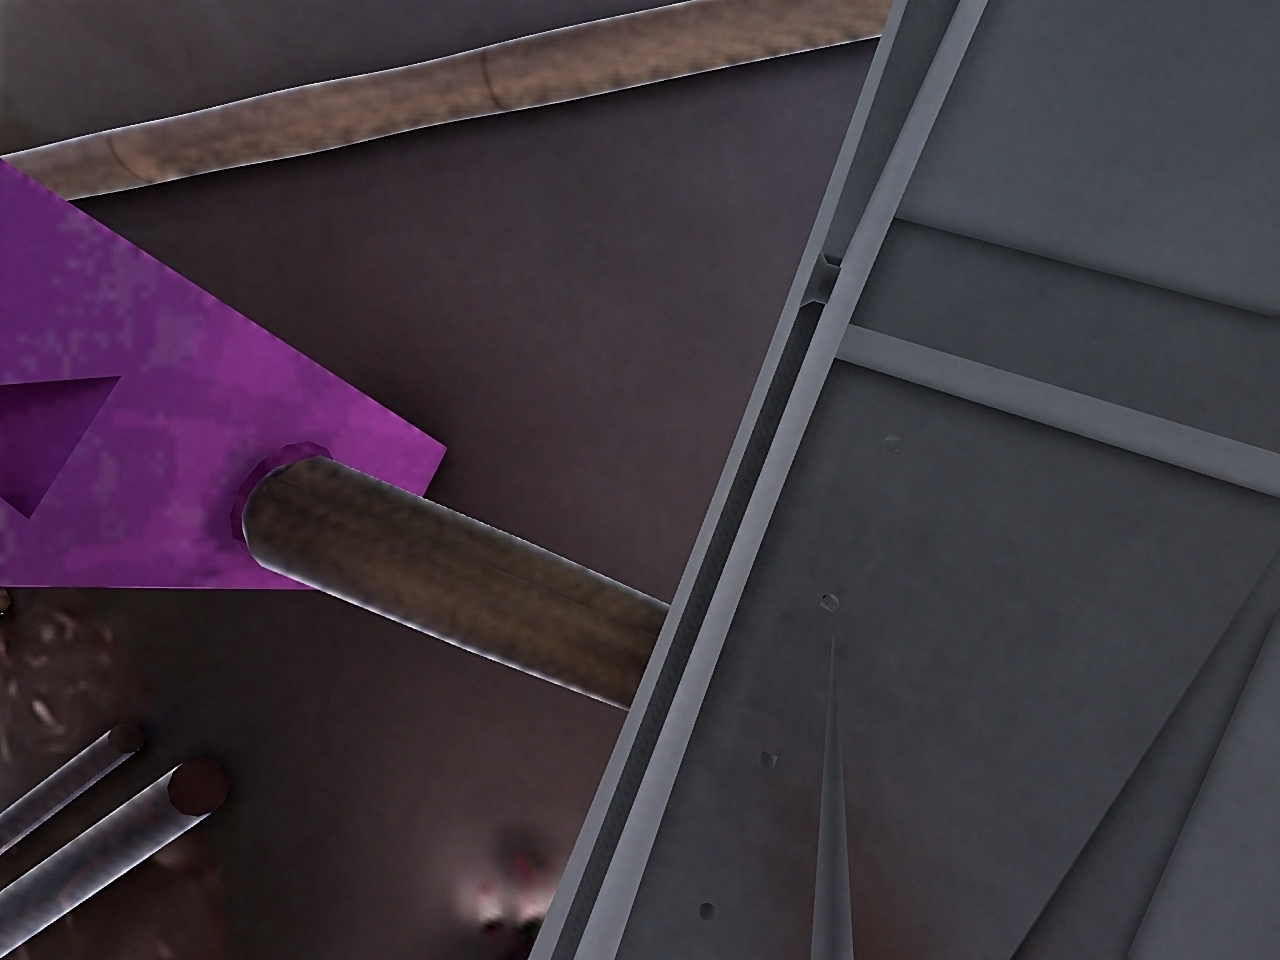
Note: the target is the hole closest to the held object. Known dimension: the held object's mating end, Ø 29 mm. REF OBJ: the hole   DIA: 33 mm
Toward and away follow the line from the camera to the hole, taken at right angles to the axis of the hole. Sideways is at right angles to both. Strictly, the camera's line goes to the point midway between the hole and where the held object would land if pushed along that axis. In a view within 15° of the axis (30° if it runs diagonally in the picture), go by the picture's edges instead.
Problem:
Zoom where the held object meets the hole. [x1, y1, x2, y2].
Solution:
[0, 230, 710, 940]
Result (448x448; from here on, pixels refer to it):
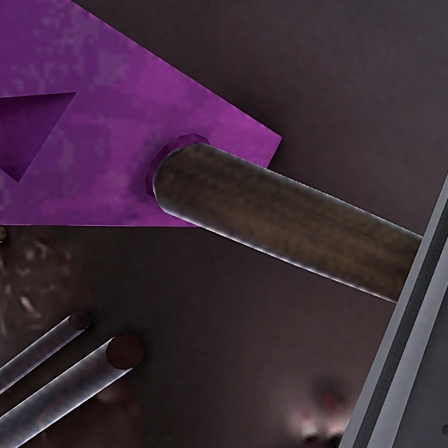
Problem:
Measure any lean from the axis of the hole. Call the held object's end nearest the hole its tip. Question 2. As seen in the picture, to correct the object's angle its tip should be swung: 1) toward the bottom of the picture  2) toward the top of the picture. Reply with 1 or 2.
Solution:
2
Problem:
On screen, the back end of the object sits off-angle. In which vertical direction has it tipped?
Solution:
Up
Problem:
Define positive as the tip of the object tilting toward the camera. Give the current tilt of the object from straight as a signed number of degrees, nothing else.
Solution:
5
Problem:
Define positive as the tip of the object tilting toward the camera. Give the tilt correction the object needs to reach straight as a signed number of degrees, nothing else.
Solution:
-5
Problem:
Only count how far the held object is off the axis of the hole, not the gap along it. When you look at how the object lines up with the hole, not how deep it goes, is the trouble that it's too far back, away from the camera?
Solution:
No
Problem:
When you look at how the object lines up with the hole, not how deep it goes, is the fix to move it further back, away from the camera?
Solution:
Yes
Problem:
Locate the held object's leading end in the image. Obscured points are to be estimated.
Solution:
[175, 171]
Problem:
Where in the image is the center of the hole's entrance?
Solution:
[182, 169]
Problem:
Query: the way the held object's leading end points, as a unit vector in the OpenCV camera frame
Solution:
[-0.93, -0.37, 0.05]
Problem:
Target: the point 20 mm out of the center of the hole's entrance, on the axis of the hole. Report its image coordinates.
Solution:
[221, 187]
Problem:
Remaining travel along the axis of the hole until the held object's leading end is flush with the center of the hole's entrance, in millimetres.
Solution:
8.7 mm
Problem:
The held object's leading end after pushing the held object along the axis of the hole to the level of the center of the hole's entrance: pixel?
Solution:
[156, 163]
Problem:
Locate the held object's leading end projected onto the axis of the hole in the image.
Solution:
[199, 177]
